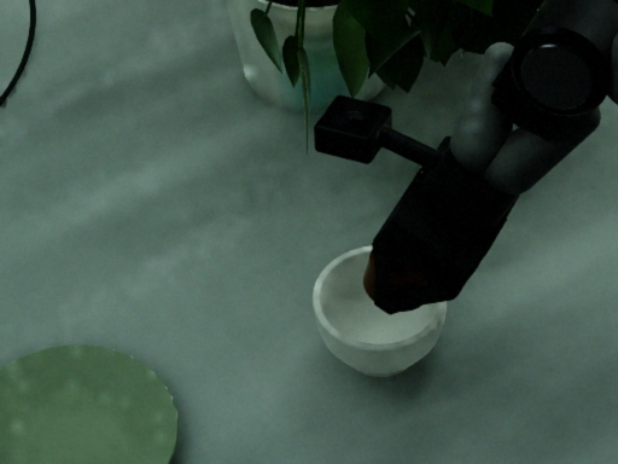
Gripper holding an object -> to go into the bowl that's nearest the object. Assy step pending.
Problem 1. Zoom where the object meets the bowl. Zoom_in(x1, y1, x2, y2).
zoom_in(250, 204, 510, 464)
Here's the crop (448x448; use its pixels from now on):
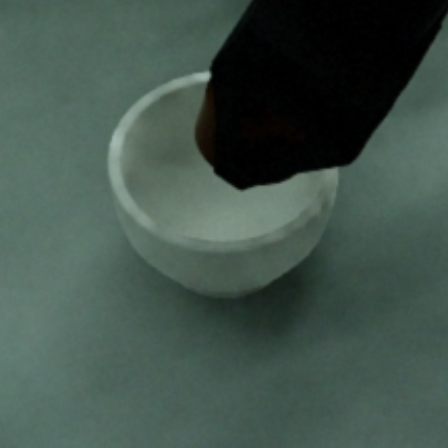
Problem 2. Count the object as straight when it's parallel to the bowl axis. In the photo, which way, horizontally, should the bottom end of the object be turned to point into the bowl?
Right
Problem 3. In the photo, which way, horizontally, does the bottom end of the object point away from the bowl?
Left
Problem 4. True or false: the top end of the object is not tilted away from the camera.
False
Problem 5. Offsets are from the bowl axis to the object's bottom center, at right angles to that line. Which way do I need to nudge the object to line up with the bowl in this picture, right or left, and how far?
Left, 12 mm
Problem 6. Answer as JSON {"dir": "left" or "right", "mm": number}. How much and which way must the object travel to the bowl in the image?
{"dir": "left", "mm": 12}
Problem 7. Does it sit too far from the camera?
No.
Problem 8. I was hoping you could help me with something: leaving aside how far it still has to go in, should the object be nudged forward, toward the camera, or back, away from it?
back
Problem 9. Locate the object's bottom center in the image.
[250, 142]
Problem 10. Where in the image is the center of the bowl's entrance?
[223, 158]
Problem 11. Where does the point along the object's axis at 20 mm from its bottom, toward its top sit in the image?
[261, 110]
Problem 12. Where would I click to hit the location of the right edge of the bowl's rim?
[327, 156]
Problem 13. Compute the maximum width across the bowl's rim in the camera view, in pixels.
207 px
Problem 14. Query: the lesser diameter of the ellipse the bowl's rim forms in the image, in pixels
160 px
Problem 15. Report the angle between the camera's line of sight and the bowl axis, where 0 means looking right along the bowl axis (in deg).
39 degrees
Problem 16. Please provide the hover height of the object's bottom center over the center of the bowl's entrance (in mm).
22 mm
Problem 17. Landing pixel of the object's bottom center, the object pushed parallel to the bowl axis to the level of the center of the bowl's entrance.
[251, 176]
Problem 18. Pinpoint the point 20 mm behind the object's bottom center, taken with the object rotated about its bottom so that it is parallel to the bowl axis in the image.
[250, 111]
